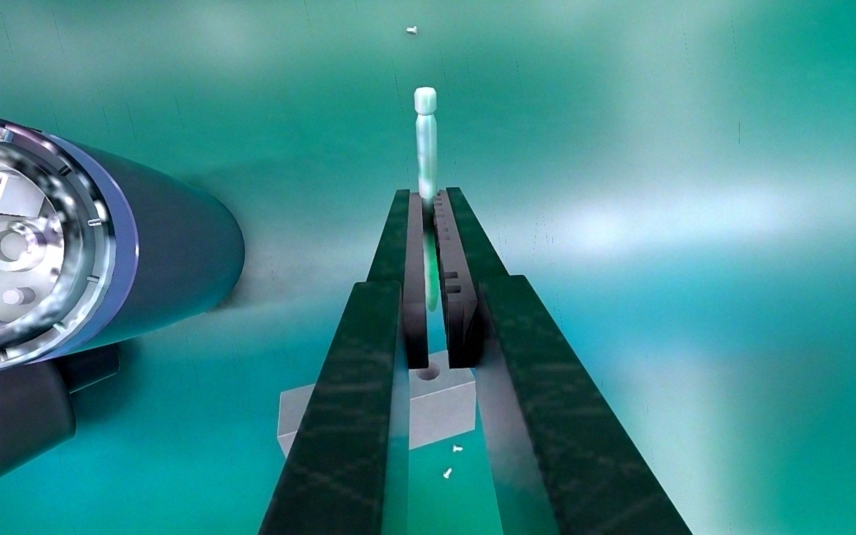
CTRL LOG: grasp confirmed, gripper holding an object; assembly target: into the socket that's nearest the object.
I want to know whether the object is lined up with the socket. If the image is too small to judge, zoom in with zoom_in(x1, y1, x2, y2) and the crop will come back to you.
zoom_in(300, 200, 520, 420)
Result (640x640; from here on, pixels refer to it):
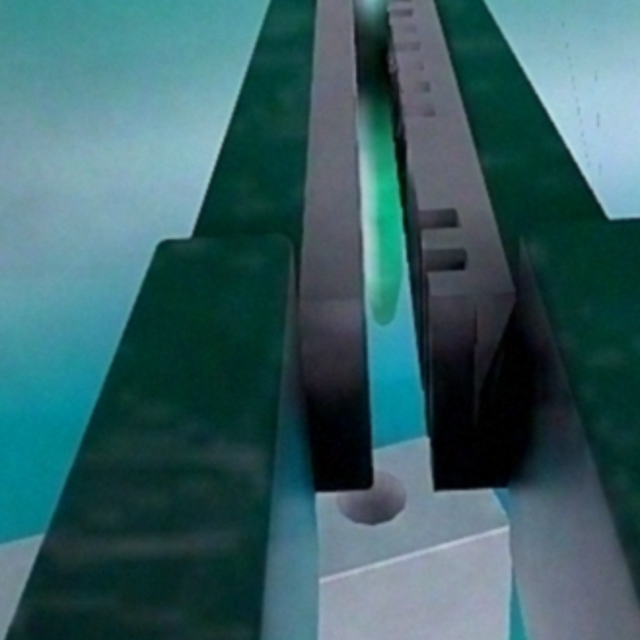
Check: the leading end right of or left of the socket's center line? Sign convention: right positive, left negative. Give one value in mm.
3
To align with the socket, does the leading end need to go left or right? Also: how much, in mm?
Left, 3 mm
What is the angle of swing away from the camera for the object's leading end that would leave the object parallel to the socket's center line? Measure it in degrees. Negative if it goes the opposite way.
-8
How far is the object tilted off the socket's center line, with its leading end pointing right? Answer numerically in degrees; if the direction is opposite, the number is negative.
0
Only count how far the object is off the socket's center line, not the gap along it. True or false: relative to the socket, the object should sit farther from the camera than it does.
True
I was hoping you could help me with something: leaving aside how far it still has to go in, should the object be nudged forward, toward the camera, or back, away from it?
back
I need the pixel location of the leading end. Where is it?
(384, 331)
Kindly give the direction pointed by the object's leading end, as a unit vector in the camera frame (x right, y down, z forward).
[0.03, 0.78, 0.62]
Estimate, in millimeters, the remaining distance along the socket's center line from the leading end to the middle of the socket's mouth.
28 mm
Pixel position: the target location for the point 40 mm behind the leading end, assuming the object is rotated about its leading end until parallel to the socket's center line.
(369, 8)
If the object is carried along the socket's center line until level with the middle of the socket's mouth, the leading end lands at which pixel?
(391, 499)
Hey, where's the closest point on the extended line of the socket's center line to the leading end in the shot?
(361, 329)
